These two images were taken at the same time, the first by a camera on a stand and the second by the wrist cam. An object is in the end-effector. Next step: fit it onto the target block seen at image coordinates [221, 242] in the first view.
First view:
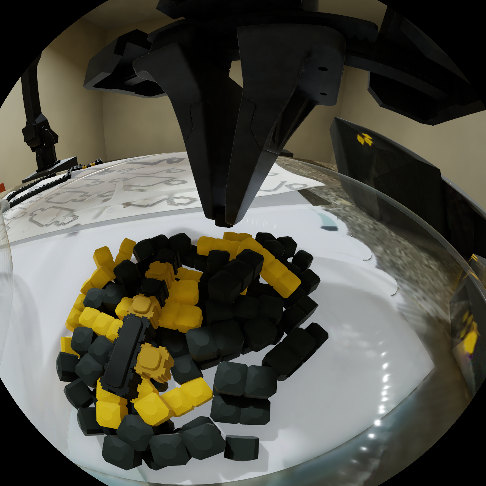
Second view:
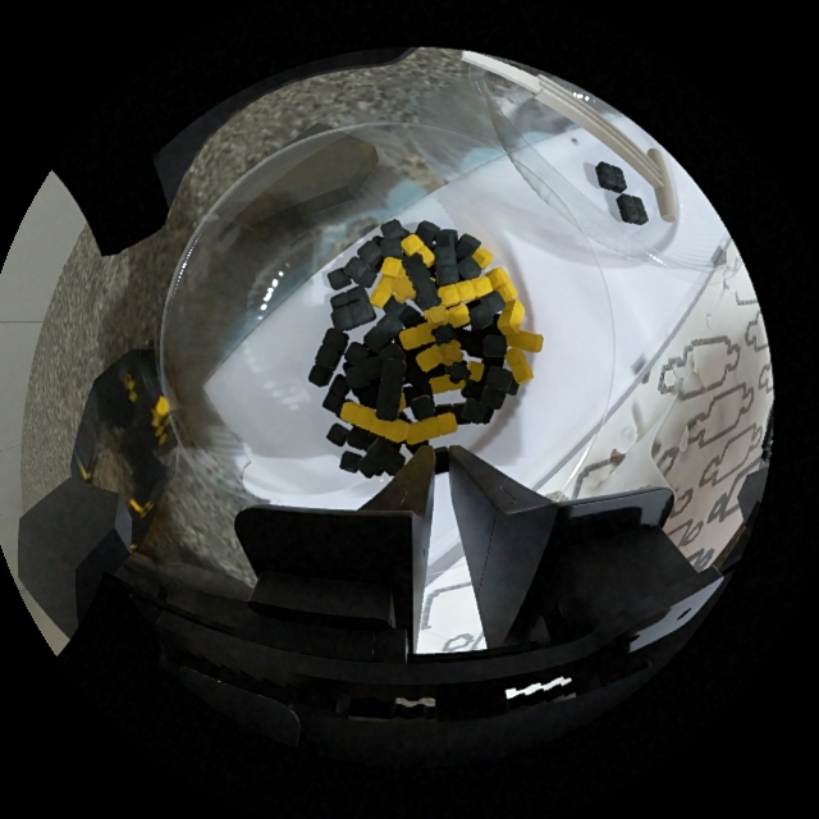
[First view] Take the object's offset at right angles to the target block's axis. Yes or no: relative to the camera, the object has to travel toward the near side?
Yes

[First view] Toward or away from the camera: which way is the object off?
Away from the camera

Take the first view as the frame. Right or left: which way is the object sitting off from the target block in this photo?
right
